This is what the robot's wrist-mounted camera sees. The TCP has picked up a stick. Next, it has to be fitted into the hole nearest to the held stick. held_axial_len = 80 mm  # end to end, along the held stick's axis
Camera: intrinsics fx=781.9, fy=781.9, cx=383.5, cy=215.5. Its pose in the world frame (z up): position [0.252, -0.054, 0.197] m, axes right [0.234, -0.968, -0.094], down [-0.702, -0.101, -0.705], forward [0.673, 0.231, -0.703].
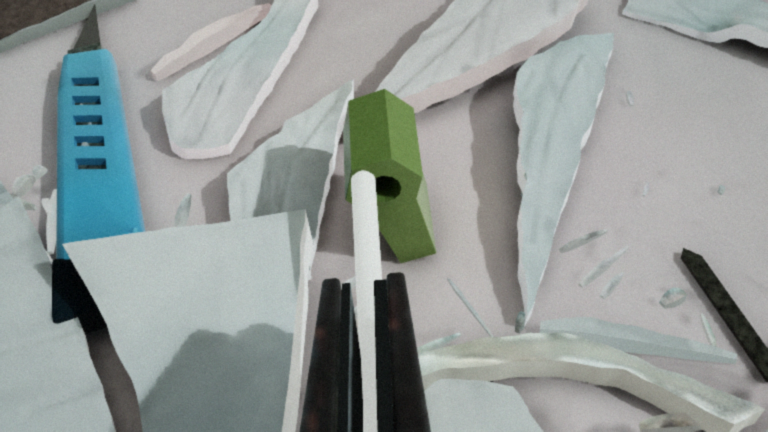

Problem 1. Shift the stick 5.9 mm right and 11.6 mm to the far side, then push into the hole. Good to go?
Not yet. Swing the stick's tail end 13° to the near side, pivoting on its leading end. Then make that move, and guide it straight in.
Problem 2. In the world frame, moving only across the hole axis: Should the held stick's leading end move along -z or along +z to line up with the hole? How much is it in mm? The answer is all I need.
11.9 mm -z
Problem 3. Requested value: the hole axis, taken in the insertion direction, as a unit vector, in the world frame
[0.96, 0.29, 0.00]
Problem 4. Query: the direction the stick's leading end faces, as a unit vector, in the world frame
[0.94, 0.27, 0.23]
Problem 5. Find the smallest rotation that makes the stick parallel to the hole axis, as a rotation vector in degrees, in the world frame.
[-4, 12, 1]
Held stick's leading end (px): (362, 174)
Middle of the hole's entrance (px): (383, 189)
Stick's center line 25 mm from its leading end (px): (367, 249)
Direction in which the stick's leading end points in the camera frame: [-0.06, -0.84, 0.53]
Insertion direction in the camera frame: [-0.06, -0.70, 0.71]
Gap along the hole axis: 5.7 mm
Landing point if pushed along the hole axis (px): (362, 161)
